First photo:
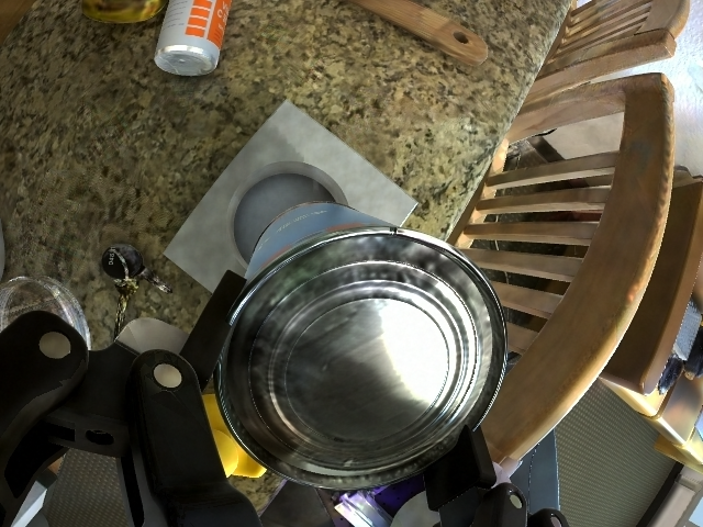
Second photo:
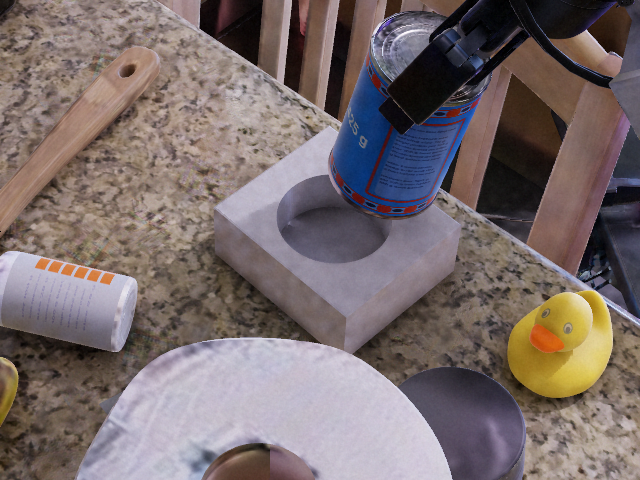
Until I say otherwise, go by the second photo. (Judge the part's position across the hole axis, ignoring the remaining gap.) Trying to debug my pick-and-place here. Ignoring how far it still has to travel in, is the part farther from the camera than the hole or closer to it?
Farther
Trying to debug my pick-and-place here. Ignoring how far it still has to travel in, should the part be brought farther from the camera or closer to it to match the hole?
Closer
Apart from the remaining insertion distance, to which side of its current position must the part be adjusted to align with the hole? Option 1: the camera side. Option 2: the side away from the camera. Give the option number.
1
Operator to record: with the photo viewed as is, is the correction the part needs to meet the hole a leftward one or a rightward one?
Leftward
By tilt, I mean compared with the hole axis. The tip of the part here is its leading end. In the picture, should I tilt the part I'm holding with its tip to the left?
No
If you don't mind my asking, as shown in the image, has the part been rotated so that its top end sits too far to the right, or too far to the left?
Its top end sits 11° too far to the right.
